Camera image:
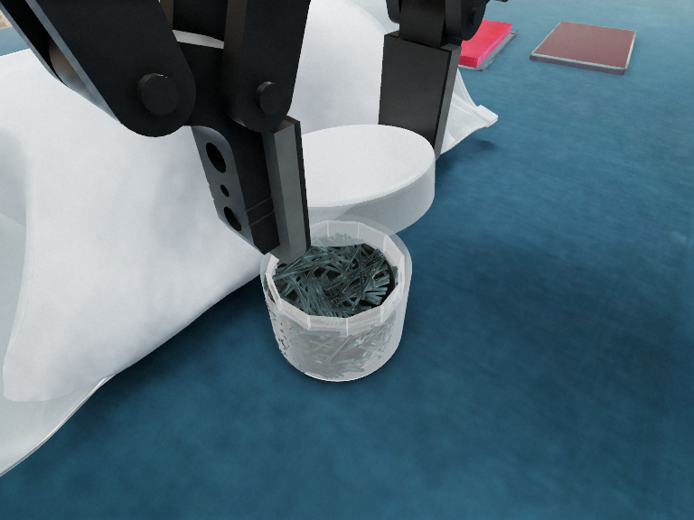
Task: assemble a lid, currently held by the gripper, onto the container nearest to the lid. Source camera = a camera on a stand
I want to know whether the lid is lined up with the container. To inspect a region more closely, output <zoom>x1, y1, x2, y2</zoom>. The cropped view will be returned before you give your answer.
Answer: <zoom>220, 150, 490, 420</zoom>
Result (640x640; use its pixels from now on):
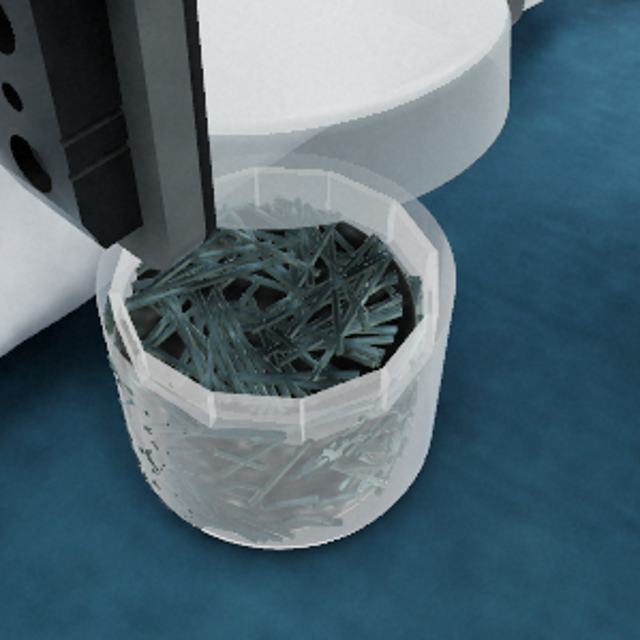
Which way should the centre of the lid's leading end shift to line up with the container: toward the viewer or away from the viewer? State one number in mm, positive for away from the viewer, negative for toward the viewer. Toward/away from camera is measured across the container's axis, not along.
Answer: -8
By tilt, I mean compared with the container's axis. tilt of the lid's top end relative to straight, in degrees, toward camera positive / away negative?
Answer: -7.1°
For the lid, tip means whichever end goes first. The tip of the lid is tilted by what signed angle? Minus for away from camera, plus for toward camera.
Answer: +7.1°
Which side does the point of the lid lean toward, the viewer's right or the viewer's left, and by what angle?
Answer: The viewer's right, 6.6°
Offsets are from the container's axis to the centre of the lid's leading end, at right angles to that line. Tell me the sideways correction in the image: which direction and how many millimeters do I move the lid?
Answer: Left, 4 mm
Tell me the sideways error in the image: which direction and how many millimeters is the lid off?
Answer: Right, 4 mm
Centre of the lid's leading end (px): (300, 105)
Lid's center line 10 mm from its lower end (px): (290, 35)
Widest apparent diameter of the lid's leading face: 412 px
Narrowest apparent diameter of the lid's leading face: 207 px
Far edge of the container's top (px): (275, 166)
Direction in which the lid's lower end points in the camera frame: [0.13, 0.77, 0.62]
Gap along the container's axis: 23 mm
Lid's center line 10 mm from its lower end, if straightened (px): (299, 39)
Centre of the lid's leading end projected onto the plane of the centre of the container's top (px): (301, 232)
